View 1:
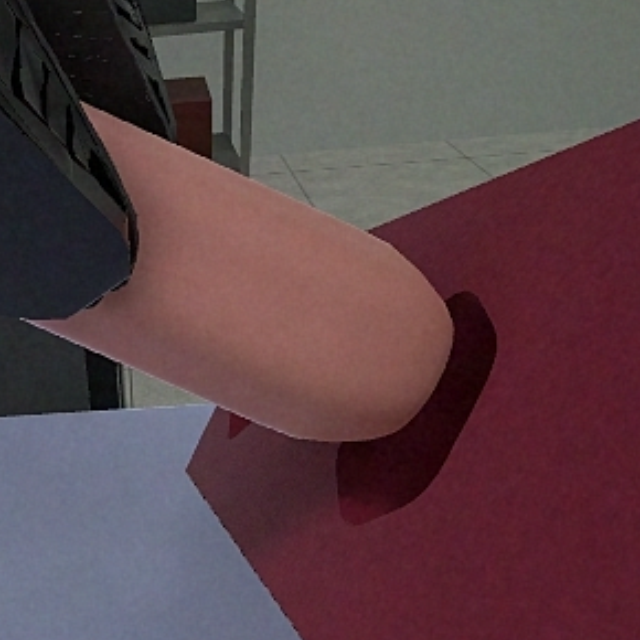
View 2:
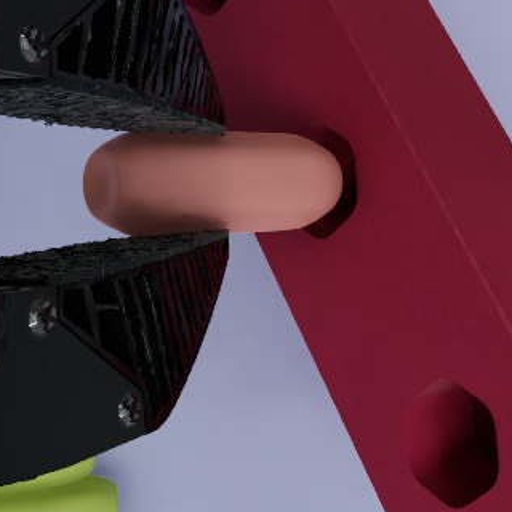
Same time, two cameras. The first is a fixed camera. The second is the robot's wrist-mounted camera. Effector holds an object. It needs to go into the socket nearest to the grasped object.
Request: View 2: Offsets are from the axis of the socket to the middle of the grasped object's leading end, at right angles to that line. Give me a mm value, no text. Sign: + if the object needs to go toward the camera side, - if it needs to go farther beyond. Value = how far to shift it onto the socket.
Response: -3.9
